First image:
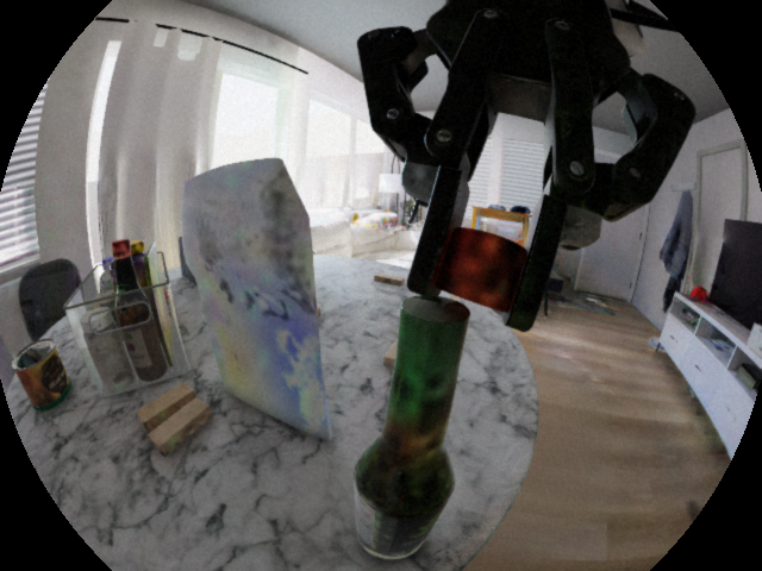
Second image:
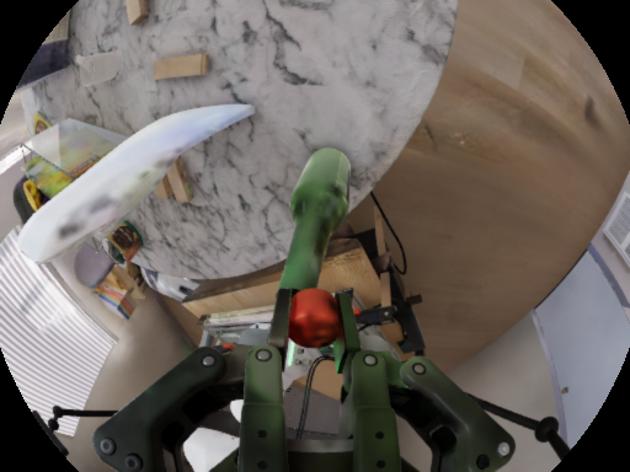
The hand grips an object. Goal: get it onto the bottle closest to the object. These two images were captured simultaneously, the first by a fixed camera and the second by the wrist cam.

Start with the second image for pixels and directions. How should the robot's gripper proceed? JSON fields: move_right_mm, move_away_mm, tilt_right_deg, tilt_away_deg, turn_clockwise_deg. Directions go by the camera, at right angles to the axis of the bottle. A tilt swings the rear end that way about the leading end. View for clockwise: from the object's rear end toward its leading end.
{"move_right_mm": -10.3, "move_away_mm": 3.8, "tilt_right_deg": -7, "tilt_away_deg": 16, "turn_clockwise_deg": 0}

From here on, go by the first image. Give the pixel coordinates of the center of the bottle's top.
x=435, y=307

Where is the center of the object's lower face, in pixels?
x=473, y=299

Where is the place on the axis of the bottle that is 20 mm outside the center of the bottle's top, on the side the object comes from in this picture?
x=443, y=241

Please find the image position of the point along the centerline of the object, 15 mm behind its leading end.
x=488, y=251

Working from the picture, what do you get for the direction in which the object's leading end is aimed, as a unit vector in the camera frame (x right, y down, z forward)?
[-0.29, 0.95, 0.13]

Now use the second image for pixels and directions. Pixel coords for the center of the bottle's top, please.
x=294, y=300

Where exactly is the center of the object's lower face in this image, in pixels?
x=313, y=306

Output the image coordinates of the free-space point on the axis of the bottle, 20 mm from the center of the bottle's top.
x=286, y=333

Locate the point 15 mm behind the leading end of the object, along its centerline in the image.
x=314, y=328

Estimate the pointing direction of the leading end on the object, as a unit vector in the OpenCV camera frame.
[-0.02, -0.42, 0.91]

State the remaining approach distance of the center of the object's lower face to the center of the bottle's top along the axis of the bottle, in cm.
0.39 cm

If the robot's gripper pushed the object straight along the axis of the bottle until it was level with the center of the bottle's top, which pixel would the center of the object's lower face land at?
x=314, y=300

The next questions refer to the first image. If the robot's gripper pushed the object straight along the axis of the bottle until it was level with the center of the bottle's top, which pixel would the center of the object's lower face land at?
x=471, y=310

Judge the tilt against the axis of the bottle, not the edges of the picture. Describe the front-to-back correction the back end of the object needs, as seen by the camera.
Leaning toward the camera
